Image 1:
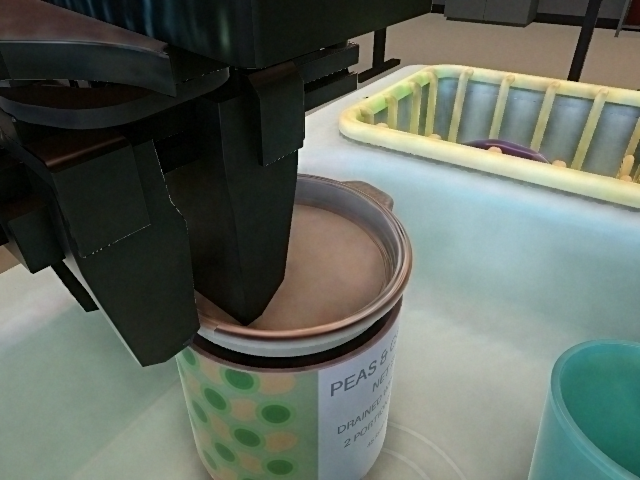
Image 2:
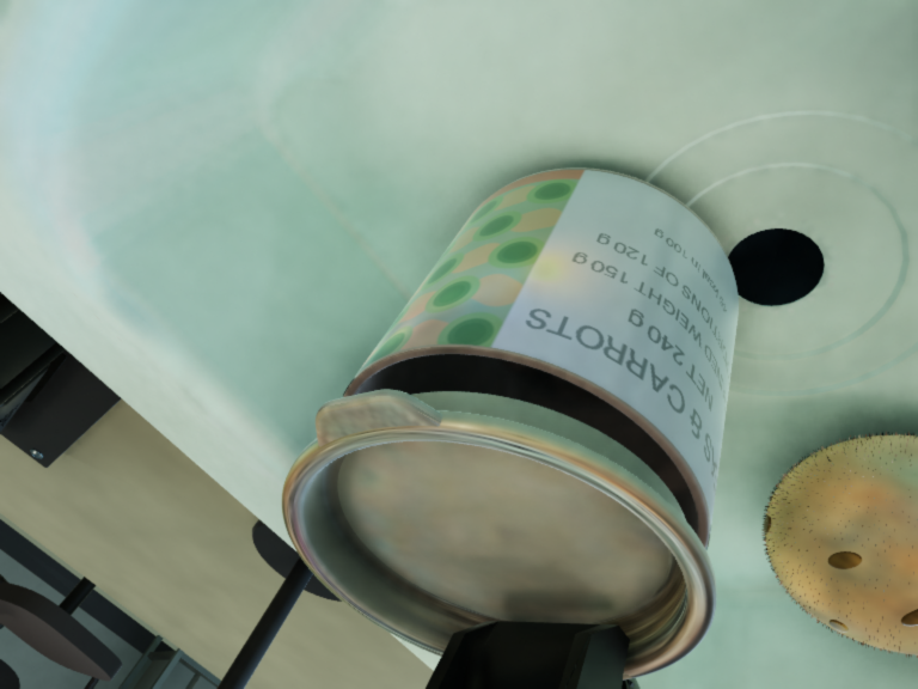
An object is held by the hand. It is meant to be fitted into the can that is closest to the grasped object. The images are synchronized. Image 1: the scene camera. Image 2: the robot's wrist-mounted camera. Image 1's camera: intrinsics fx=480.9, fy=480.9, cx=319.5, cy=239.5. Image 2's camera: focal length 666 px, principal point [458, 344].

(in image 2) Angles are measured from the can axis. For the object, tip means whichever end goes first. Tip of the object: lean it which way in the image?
Right
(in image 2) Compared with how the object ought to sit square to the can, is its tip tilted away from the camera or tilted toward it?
Away from the camera
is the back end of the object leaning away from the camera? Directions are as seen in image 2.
no
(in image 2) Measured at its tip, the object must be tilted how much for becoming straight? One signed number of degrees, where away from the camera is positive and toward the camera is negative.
-1.8°
